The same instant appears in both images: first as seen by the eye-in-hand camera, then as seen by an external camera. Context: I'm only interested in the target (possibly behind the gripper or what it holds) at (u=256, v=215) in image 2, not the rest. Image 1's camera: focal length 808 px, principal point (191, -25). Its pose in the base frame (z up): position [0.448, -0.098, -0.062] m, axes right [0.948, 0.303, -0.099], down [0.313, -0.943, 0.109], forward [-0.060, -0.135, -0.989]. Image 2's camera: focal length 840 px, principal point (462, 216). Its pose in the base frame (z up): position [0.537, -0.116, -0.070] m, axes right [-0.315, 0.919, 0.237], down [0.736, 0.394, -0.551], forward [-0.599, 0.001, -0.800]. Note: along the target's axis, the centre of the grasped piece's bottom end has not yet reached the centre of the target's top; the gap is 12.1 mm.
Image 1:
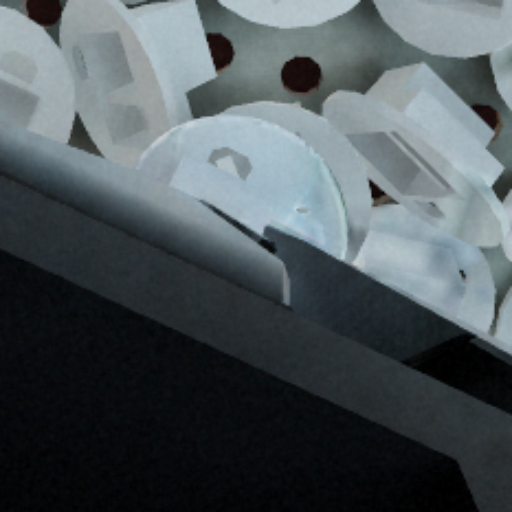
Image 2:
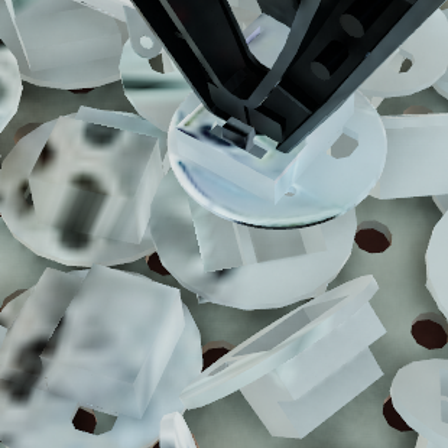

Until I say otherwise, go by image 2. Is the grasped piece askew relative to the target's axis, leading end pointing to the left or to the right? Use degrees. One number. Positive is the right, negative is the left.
4
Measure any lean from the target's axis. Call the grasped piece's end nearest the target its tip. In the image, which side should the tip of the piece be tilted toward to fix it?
Left
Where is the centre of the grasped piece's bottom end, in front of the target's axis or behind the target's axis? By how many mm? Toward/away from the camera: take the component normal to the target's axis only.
5.0 mm behind
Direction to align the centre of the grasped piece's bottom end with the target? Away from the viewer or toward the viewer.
toward
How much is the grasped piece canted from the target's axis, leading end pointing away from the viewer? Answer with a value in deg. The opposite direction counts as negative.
-1
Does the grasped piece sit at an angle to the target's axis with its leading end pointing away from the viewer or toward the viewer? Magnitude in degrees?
1° toward
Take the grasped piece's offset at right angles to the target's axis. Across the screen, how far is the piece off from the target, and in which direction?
2.8 mm to the right
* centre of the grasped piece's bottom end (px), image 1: (232, 218)
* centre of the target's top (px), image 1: (268, 204)
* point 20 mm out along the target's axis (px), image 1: (267, 259)
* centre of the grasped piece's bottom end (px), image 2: (280, 148)
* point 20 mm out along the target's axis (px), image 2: (261, 140)
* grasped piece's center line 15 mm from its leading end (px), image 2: (279, 82)
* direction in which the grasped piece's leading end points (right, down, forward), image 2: [-0.17, 0.58, 0.80]
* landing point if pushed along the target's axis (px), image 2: (275, 192)
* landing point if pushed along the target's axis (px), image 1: (236, 188)
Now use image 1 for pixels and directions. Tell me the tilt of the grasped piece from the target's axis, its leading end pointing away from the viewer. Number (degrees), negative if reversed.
-4
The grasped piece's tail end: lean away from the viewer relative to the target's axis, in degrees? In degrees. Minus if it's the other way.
4
